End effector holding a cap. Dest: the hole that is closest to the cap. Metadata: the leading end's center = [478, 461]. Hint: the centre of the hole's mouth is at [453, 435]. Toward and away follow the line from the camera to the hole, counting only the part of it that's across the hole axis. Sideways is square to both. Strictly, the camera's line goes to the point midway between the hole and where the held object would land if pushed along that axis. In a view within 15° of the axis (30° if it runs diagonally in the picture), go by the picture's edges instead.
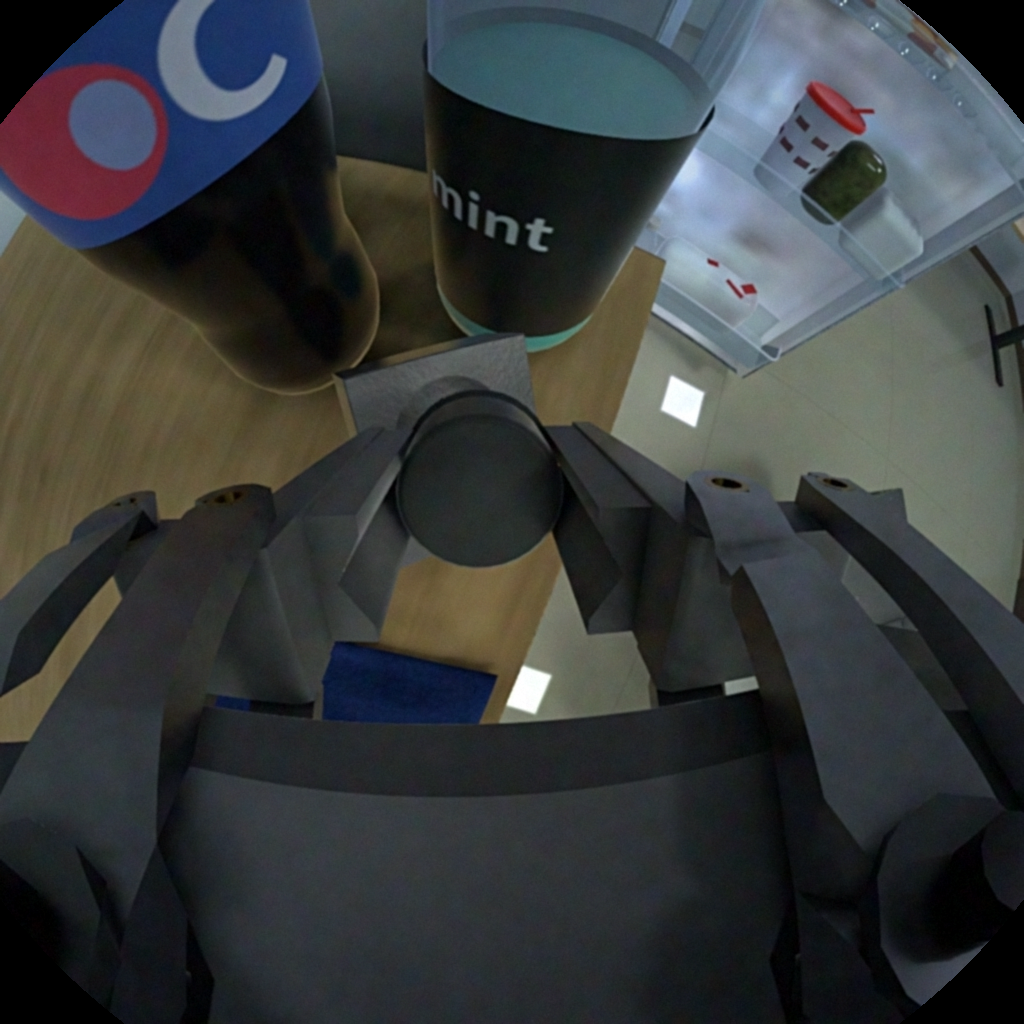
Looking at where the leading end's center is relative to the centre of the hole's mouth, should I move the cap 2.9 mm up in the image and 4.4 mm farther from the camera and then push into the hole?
Not yet. Tilt the cap's tail end 14° up in the image and 19° farther from the camera, pivoting on its leading end. Then make that move, and push it straight in.
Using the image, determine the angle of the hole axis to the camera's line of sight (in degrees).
24
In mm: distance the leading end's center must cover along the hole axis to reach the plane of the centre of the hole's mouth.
31.8 mm
